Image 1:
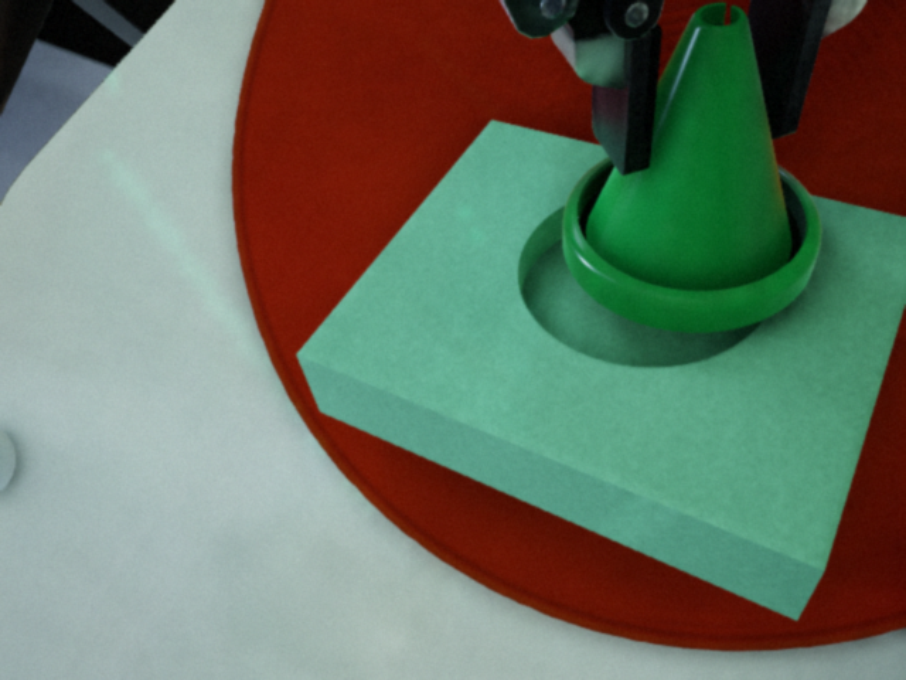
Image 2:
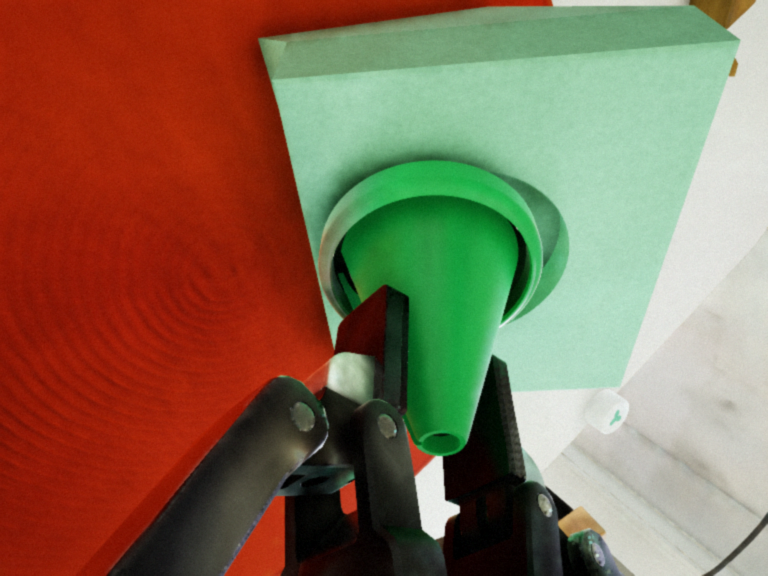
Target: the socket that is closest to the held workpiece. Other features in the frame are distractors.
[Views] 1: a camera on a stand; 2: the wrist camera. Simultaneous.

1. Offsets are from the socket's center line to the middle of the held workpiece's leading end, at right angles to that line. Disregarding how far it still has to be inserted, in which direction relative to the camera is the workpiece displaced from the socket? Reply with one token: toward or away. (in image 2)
toward

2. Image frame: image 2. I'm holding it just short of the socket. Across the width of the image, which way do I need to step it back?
To the right.

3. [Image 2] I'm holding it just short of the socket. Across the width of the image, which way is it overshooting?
To the left.

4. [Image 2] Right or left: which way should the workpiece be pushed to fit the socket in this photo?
It should be pushed to the right.
